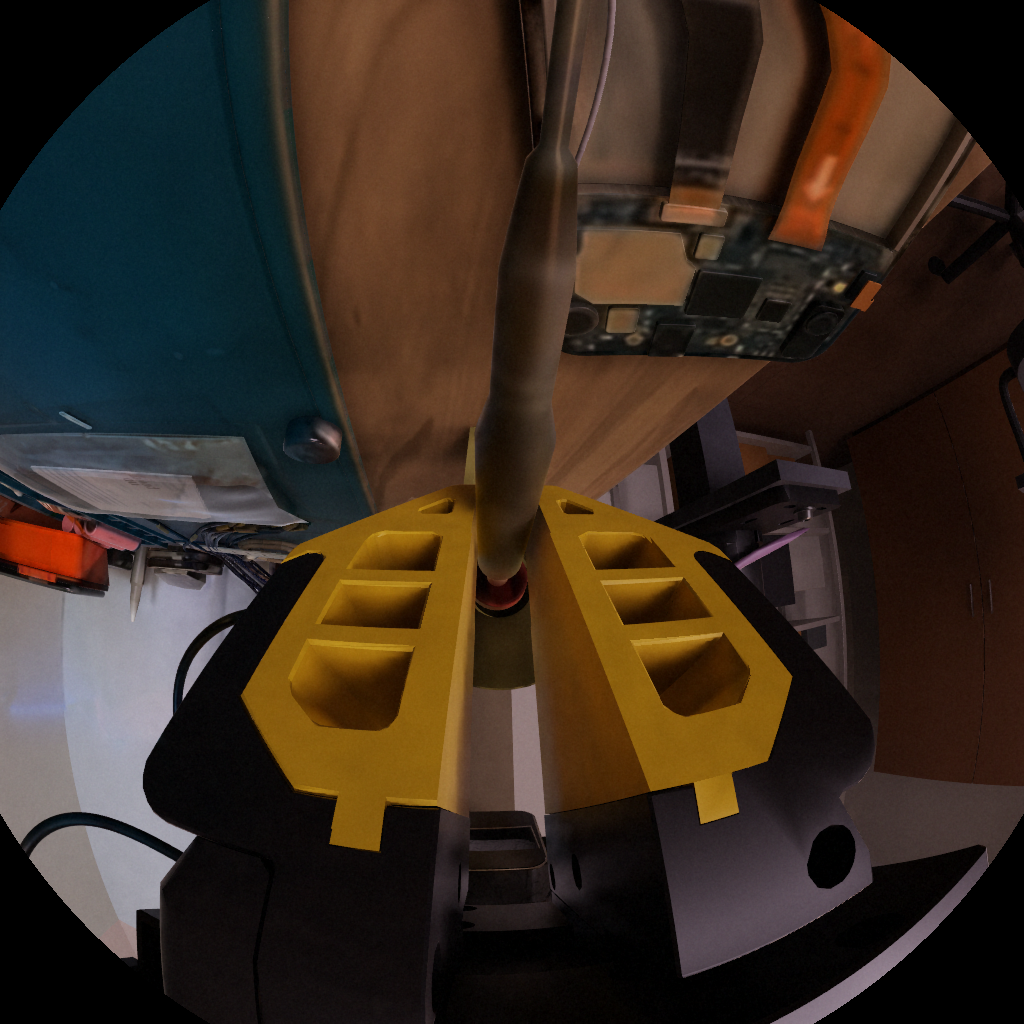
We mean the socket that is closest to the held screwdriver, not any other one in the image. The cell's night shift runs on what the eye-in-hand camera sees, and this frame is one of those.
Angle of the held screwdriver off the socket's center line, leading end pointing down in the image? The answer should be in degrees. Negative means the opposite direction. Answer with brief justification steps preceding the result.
Leading end at (496, 582)
50 mm back along its center line: (506, 503)
If it were straight, that would be at (477, 553)
The difference has a component of 50.6 px up in the image
At about 5.92 px/mm, that's 50.6 / 5.92 = 8.5 mm
Its tail end leans asin(8.5 / 50) = 10° that way, so its leading end points down in the image
So: 10
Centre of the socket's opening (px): (498, 582)
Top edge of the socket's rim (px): (499, 548)
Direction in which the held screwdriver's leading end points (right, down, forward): [-0.07, 0.43, 0.90]
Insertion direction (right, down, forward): [0.03, 0.26, 0.96]
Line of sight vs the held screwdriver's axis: 15°
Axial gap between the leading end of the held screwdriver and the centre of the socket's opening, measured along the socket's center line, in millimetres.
Unclear when looking along the axis: roughly 0 to 8 mm. A look from the side would help.
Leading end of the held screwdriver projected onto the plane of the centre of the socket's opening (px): (497, 583)
